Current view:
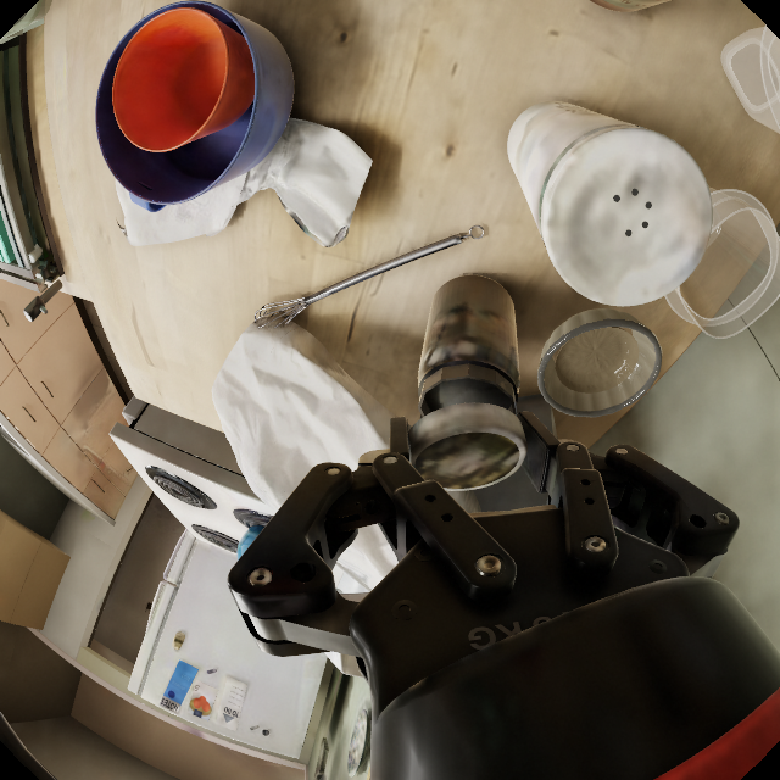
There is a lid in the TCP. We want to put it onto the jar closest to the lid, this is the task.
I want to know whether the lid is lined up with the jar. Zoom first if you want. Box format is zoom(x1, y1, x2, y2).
zoom(340, 320, 530, 510)
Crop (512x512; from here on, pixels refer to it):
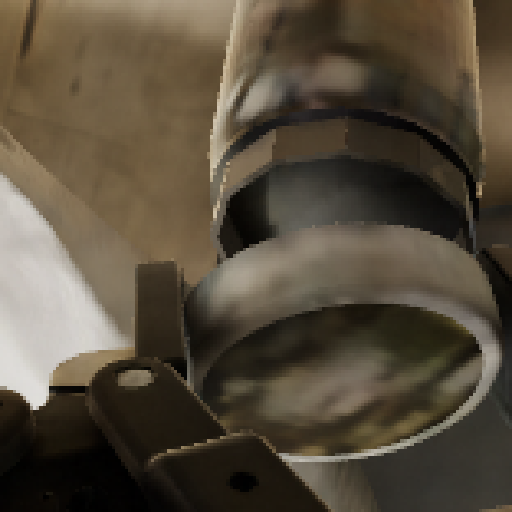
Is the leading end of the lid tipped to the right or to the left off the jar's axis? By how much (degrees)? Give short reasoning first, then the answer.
Leading end at x=335, y=327
10 mm back along its center line: x=341, y=378
If it were straight, that would be at x=330, y=378
The difference has a component of 11.6 px to the right
At about 6.13 px/mm, that's 11.6 / 6.13 = 1.9 mm
Its tail end leans asin(1.9 / 10) = 11° that way, so its leading end points to the left
Answer: 11° left
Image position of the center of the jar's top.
x=342, y=245
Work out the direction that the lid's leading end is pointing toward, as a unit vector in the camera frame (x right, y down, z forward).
[0.01, -0.73, 0.68]
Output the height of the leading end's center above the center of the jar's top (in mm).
19.4
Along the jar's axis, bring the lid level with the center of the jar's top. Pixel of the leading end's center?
x=342, y=238
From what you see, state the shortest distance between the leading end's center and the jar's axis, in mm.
2.0
